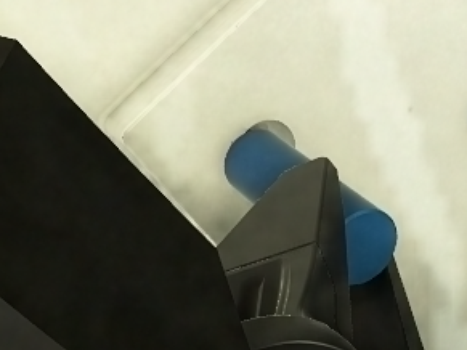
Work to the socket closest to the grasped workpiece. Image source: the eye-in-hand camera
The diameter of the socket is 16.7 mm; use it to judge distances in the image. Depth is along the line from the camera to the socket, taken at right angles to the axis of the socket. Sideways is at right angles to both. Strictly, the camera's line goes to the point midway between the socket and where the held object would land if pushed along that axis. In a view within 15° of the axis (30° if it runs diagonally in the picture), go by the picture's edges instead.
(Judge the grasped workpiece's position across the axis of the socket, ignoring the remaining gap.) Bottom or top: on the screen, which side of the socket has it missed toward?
bottom
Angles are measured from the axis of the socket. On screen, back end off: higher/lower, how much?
Lower, 5°
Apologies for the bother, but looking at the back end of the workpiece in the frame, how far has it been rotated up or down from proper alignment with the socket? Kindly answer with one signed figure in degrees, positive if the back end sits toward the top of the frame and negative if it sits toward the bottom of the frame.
-5°
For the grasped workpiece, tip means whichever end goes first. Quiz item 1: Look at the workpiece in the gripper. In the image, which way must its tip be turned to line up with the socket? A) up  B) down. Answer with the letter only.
B
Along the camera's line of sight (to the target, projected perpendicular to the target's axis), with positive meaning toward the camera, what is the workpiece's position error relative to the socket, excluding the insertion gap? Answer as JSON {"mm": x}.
{"mm": 5.1}
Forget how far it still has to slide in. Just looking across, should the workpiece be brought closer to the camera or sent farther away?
farther away
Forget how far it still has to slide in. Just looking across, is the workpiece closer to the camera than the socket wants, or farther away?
closer
